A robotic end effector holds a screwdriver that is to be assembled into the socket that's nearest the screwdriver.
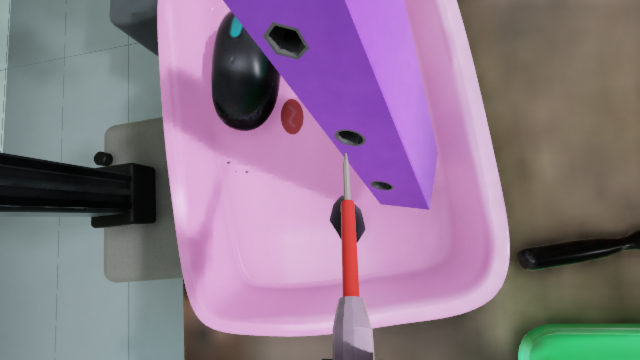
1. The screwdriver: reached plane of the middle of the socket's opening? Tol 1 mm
no
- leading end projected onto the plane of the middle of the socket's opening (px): [348, 141]
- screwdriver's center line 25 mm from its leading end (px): [347, 210]
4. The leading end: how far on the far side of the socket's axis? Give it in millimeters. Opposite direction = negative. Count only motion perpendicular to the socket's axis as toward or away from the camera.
3.2
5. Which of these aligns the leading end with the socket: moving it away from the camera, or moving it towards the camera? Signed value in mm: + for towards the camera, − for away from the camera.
3.2
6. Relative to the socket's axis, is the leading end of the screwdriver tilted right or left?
left
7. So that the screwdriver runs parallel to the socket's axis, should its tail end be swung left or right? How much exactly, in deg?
13° left
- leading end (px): [345, 153]
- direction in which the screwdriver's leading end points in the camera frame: [0.02, -0.82, 0.57]
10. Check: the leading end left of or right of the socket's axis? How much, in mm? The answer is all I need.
0.1 mm left
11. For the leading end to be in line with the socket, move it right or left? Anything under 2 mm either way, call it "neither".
neither
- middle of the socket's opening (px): [350, 138]
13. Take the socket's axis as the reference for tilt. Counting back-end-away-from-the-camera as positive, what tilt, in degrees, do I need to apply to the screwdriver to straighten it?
16 degrees
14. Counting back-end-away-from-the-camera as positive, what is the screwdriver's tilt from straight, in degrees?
-16 degrees
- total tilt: 20°
